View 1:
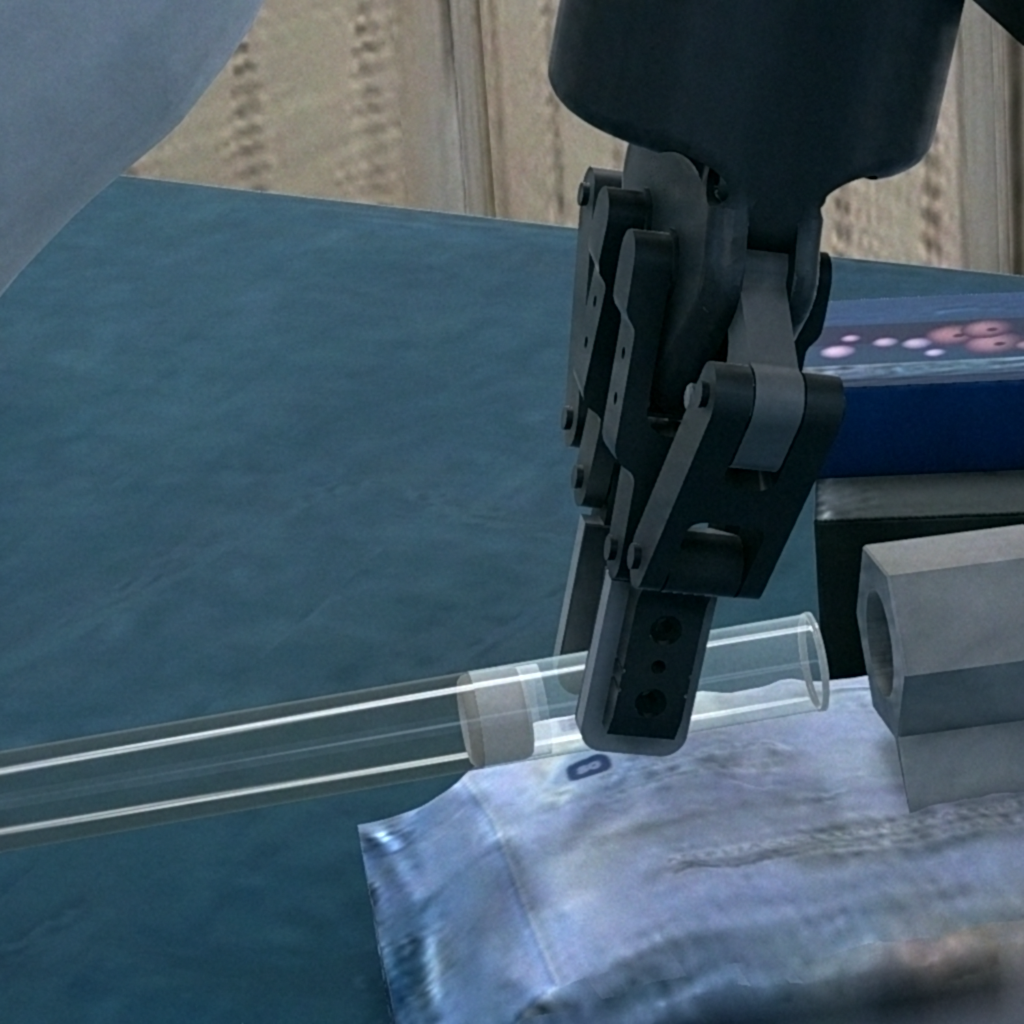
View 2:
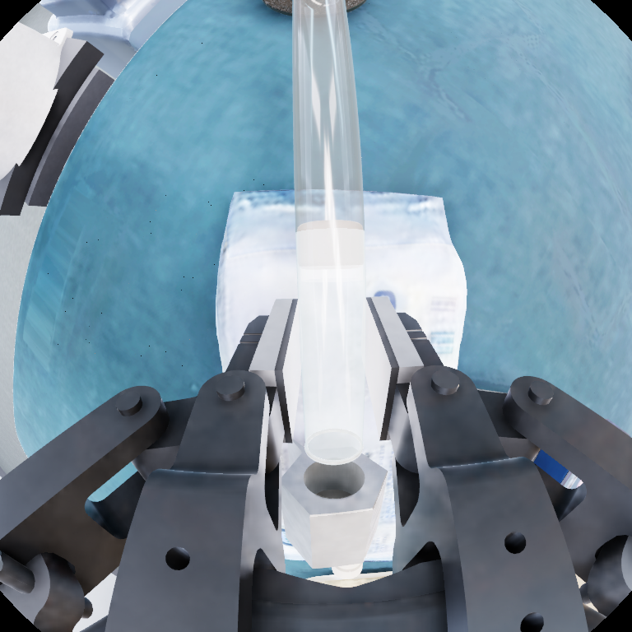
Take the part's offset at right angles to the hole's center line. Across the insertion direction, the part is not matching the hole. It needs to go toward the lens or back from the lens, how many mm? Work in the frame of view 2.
Toward the lens, 2 mm.
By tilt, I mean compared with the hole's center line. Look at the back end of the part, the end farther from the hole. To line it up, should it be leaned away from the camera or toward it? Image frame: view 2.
Toward it
